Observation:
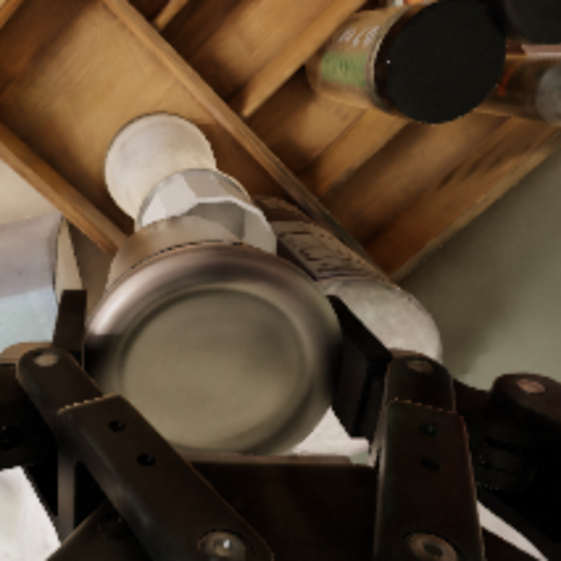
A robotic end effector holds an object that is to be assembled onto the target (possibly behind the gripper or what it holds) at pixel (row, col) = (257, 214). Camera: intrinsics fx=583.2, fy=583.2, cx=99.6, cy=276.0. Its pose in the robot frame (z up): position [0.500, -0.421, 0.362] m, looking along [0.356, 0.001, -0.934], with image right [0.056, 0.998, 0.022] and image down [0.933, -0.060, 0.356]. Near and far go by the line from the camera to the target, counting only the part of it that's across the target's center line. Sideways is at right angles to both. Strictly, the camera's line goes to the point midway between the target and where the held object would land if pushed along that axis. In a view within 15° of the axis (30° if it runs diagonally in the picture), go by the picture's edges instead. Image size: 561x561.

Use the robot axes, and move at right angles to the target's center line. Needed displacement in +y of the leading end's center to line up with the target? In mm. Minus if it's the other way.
12
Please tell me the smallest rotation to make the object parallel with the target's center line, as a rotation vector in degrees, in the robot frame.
[-1, 0, 0]
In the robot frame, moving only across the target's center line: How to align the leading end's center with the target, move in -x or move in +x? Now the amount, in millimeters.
-x, 7 mm
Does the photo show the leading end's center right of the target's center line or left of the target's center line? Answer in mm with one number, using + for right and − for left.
-14
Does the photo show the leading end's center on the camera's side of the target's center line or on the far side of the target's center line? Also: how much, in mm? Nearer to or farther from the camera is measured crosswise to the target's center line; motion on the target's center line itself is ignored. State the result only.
far side, 1 mm
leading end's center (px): (179, 284)
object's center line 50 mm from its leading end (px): (205, 355)
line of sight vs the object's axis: 22.8°
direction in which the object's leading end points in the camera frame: [0.00, -0.35, 0.94]
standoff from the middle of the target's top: 4 mm
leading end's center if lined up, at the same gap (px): (217, 261)
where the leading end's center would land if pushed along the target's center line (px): (178, 279)
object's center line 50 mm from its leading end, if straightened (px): (208, 355)
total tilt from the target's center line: 1.1°
